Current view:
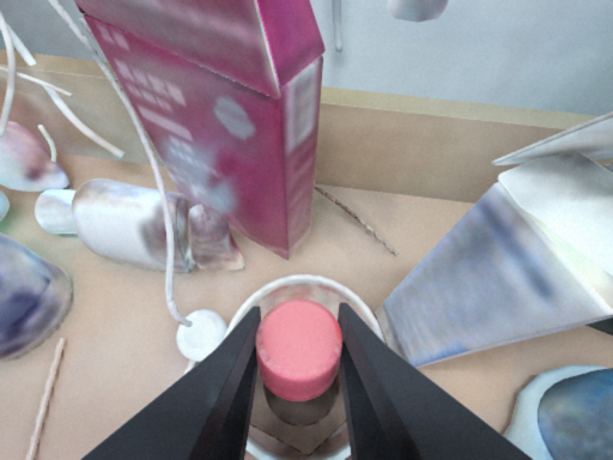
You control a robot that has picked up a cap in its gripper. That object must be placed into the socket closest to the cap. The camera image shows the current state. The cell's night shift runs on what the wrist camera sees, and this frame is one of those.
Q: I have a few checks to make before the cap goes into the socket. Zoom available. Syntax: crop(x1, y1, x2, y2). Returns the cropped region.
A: crop(190, 270, 380, 460)
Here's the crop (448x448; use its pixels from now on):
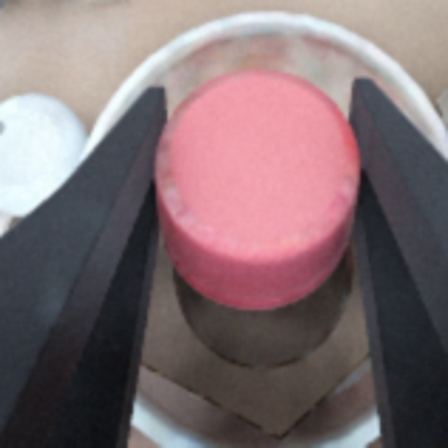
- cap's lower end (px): (256, 205)
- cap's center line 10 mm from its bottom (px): (257, 176)
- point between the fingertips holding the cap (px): (258, 109)
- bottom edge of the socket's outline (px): (262, 369)
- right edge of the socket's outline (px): (353, 260)
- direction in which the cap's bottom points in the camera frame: [-0.04, 0.76, 0.65]
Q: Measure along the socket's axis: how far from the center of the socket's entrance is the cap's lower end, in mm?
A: Can't tell exactly from nearly end-on: roughly 21 to 37 mm. A side view would settle it.
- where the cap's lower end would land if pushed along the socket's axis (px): (254, 223)
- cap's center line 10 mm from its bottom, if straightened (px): (256, 195)
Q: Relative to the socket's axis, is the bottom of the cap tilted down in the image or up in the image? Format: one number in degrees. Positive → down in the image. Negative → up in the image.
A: 17
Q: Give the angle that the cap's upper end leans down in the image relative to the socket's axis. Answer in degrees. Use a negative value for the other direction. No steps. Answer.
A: -17
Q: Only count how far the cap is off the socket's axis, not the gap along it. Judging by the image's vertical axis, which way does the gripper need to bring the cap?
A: Down
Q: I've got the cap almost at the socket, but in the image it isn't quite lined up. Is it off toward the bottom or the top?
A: top
